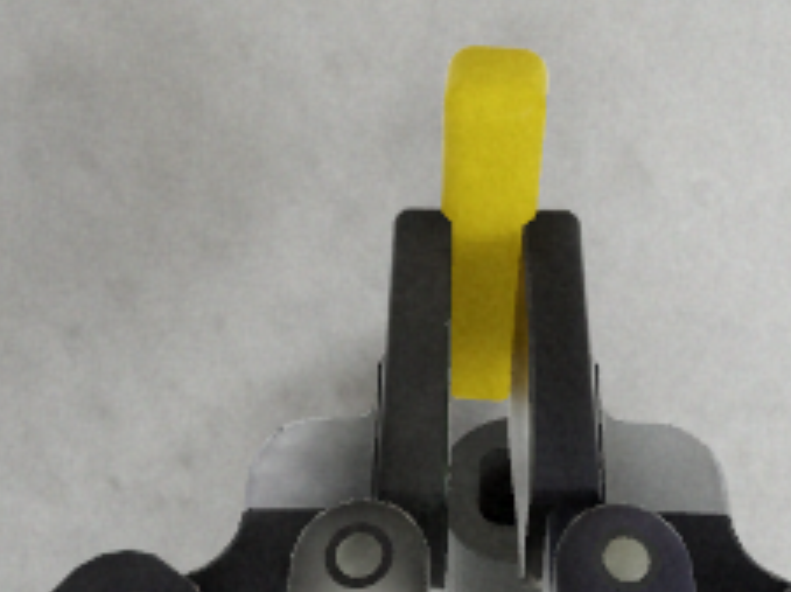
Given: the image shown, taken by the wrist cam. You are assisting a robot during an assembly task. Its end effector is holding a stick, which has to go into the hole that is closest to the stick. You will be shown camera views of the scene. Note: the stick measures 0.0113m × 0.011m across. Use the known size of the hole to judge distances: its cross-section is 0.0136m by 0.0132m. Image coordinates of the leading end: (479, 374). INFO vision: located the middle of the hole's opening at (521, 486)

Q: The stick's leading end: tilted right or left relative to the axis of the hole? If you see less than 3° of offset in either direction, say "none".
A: none
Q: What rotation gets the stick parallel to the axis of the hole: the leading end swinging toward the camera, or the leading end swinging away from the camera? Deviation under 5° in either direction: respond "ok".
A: ok
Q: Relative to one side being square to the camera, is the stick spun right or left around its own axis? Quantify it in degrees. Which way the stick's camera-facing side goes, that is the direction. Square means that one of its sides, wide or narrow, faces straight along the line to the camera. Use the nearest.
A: left, 1°
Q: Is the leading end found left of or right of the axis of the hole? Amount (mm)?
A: left, 6.8 mm
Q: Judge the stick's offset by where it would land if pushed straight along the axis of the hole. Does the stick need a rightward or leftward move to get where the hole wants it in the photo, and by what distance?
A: Rightward, 6.8 mm
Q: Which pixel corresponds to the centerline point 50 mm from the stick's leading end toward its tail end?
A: (496, 86)
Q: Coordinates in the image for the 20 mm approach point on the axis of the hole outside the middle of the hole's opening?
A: (526, 407)
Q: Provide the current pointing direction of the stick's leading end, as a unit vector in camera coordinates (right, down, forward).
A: [-0.03, 0.74, 0.67]
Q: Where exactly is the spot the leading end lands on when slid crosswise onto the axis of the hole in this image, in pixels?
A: (529, 369)
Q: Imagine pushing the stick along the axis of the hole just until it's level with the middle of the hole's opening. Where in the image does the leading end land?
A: (477, 491)
